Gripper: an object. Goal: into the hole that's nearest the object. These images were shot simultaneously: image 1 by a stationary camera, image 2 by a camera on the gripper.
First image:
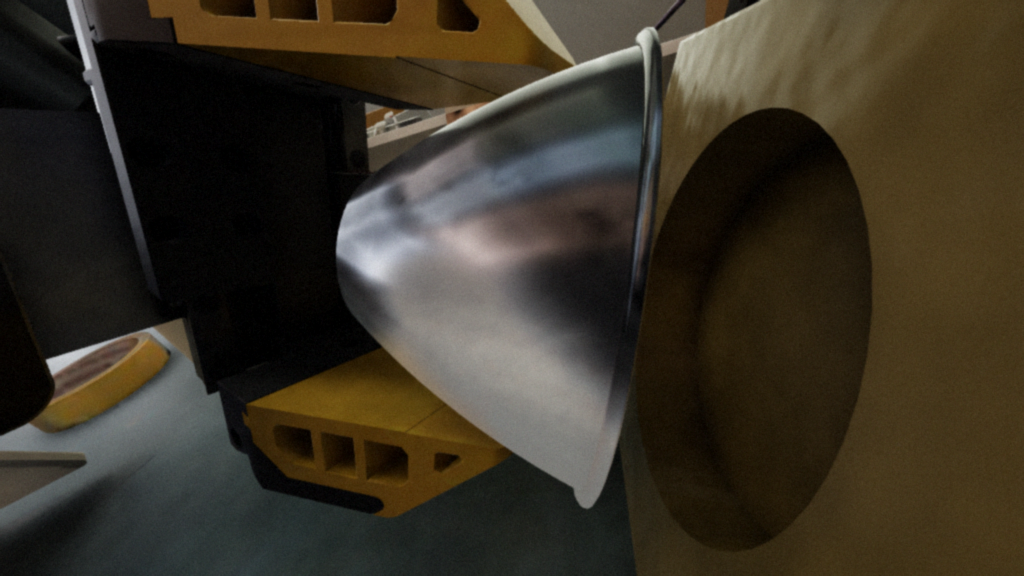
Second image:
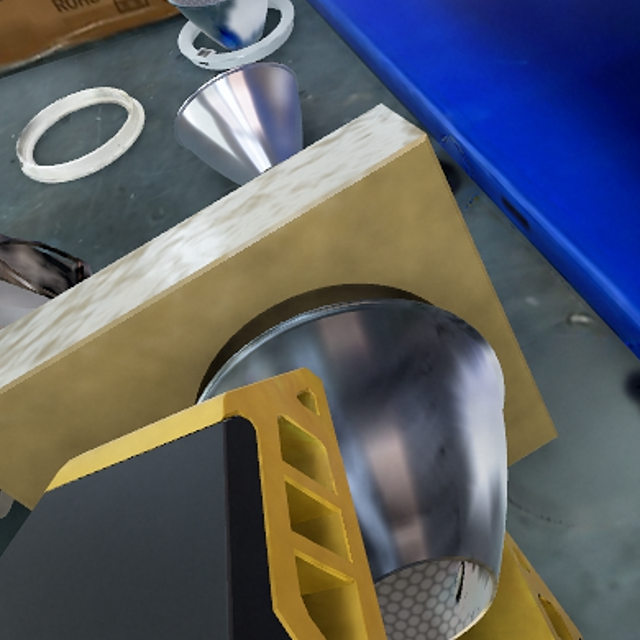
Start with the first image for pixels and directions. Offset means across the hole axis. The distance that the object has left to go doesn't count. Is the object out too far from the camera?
No

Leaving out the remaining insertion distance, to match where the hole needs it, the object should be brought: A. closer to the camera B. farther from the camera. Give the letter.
B

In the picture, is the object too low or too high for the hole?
It's too high in the picture.

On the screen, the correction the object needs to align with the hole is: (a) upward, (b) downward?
(b) downward

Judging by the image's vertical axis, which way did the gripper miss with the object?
Up

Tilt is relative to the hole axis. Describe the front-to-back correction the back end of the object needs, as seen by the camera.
Leaning toward the camera

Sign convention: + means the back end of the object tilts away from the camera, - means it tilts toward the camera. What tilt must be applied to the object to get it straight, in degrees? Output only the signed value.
-4

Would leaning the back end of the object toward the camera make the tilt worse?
No
